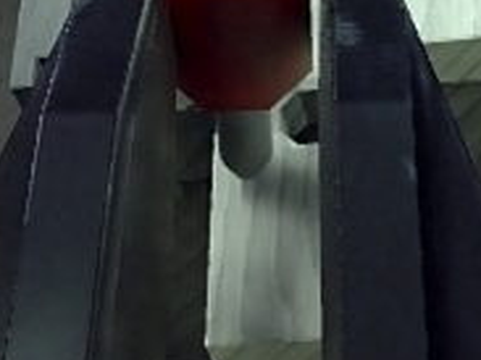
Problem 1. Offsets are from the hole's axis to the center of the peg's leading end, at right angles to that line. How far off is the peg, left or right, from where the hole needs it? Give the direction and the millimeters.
9 mm left
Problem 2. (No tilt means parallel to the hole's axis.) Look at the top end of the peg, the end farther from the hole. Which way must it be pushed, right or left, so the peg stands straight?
Left
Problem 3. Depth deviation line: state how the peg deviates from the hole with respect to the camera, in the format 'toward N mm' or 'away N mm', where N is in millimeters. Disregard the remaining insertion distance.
toward 5 mm
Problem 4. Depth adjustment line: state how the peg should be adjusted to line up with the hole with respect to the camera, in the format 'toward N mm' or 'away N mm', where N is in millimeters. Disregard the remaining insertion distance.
away 5 mm
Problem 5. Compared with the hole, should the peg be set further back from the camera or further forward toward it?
Further back
